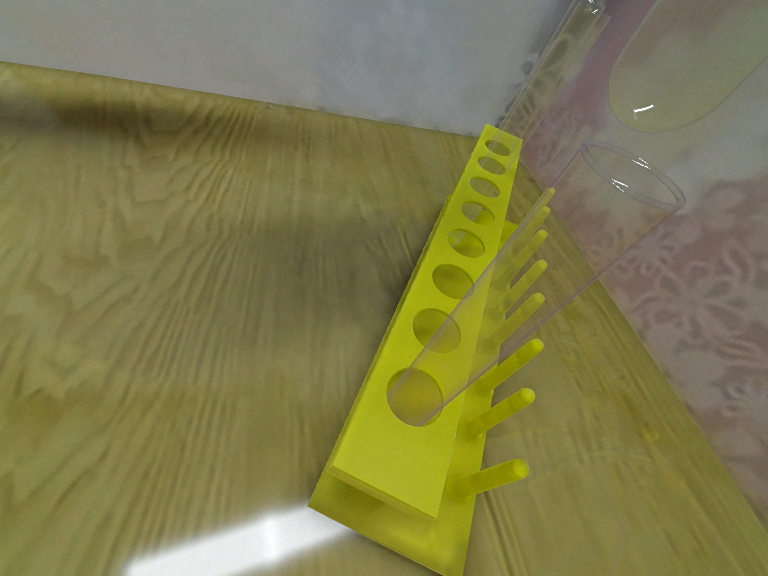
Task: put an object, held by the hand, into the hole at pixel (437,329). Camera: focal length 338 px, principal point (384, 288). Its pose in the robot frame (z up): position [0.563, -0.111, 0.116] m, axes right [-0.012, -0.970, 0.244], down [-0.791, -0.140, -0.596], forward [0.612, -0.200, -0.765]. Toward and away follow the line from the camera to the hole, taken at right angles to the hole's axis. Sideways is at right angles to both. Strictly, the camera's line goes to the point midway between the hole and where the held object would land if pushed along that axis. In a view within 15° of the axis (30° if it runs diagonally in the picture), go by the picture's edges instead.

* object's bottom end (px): (628, 126)
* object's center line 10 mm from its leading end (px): (675, 68)
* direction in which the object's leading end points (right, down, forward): [-0.25, 0.60, 0.76]
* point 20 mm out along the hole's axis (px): (456, 303)
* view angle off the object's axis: 77°
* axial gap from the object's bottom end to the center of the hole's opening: 96.5 mm
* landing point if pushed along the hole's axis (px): (439, 353)
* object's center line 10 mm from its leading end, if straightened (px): (675, 68)
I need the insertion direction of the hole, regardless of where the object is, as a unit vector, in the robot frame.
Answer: [0.00, 0.00, -1.00]
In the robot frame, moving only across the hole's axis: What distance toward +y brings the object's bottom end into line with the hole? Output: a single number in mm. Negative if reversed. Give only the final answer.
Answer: -0.1
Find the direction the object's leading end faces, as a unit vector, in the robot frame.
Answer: [0.00, 0.01, -1.00]
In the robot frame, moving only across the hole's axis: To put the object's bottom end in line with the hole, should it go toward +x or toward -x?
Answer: +x
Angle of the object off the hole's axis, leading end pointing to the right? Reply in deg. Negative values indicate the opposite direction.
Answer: 0
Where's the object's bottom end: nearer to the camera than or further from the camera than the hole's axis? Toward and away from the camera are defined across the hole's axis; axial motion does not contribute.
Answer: nearer
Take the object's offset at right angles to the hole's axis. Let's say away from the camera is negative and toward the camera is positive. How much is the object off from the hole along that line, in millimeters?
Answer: +9.0 mm
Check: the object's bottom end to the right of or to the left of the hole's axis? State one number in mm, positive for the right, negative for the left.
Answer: 6.9
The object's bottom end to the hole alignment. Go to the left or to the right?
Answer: left
